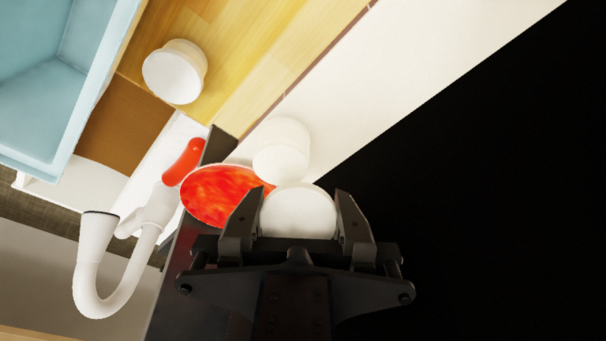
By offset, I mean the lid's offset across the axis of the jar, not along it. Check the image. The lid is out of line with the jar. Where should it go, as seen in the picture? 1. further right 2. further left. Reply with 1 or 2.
2

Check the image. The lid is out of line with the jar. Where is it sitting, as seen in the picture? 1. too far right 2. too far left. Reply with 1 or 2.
1

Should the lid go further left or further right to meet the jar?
left

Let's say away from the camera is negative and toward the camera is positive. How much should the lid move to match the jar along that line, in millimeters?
-3.6 mm

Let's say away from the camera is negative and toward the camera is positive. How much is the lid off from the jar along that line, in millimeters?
+3.6 mm

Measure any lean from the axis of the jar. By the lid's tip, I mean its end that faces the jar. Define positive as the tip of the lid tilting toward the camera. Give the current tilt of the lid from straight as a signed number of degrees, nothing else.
-23.3
